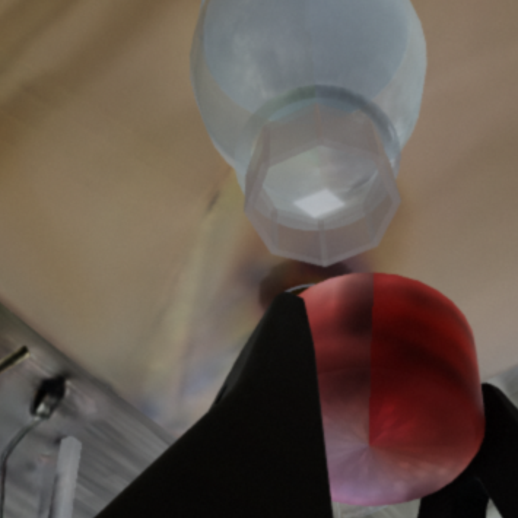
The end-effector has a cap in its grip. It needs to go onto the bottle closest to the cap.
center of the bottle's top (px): (322, 206)
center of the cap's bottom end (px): (372, 358)
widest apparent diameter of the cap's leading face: 207 px
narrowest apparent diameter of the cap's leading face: 154 px
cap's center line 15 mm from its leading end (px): (370, 433)
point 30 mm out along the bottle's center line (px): (336, 328)
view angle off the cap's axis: 43.6°
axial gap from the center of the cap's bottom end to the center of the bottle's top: 27 mm
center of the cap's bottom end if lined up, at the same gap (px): (334, 314)
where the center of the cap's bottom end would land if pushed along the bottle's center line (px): (353, 249)
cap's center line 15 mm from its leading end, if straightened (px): (385, 438)
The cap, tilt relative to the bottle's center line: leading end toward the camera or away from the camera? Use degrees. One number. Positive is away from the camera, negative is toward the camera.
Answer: 4.9
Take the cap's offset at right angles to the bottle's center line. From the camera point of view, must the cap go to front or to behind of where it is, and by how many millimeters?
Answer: To front, 10 mm
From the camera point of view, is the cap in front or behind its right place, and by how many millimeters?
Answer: Behind, 10 mm
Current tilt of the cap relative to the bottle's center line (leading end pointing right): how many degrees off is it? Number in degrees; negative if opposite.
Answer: 7.5
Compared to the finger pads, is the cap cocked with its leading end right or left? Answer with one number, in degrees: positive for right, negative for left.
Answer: -0.5
